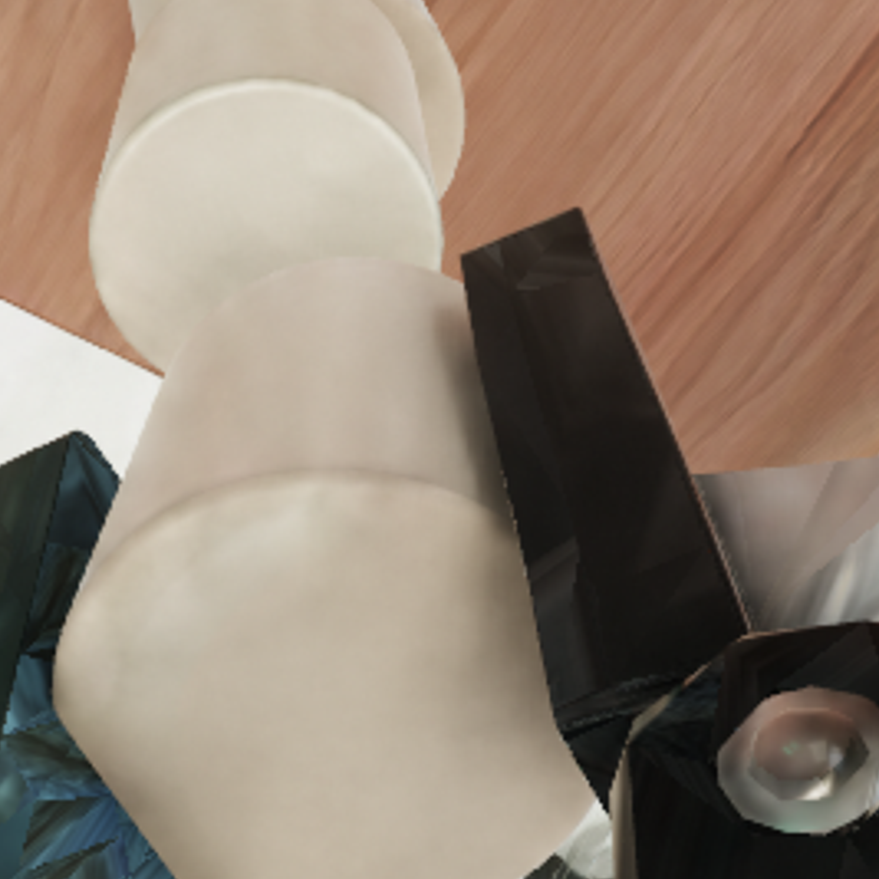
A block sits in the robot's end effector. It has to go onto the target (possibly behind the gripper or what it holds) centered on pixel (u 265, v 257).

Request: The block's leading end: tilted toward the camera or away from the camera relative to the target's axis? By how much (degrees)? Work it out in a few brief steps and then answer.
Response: If it were straight, the block would be seen about 36° from end-on
It's seen about 27° from end-on
Its rear end leans 36 - 27 = 9° toward the camera, so its leading end points away from the camera
Answer: 9° away
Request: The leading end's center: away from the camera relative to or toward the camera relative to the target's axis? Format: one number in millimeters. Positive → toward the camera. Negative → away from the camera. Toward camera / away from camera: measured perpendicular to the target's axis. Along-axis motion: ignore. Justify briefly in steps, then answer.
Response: Leading end at (358, 454), target at (265, 257)
Gap along the axis ≈ 21.5 mm
Pushed straight on, it lands at (348, 299)
Its miss has a component of 42.5 px away from the camera
Scale that way ≈ 10.99 px/mm
Offset = 42.5 / 10.99 = 3.9 mm
Answer: -3.9
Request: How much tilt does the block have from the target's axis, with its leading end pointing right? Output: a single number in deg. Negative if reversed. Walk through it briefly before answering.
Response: Leading end at (358, 454)
20 mm back along its center line: (347, 616)
If it were straight, that would be at (370, 659)
The difference has a component of 24.0 px left
At about 17.57 px/mm, that's 24.0 / 17.57 = 1.4 mm
Its rear end leans asin(1.4 / 20) = 4° that way, so its leading end points right
Answer: 4
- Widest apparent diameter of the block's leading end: 414 px
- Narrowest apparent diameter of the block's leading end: 369 px
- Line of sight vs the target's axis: 28°
